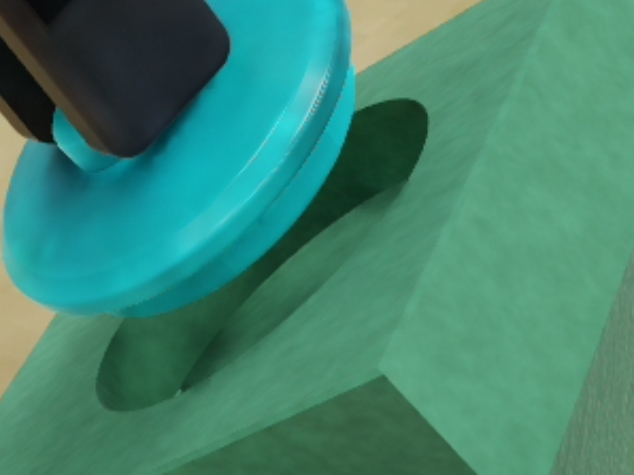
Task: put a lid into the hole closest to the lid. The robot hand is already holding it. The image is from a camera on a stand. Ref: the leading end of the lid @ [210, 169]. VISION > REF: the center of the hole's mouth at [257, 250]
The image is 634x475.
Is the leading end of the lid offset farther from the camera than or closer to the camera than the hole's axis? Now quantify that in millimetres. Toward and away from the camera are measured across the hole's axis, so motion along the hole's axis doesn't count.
7 mm closer
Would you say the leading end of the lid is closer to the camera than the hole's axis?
Yes
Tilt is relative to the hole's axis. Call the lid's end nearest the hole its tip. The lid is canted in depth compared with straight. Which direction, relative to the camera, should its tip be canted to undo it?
Toward the camera
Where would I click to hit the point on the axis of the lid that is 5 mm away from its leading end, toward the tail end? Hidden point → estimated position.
[186, 146]
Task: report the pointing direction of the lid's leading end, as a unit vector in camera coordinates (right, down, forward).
[0.64, 0.60, 0.48]
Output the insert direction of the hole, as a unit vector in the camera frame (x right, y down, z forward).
[0.67, 0.72, 0.21]
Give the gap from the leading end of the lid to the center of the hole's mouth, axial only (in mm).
15
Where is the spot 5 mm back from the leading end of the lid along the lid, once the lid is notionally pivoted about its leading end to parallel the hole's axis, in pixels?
[185, 142]
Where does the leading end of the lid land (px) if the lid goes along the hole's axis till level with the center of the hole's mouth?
[284, 247]
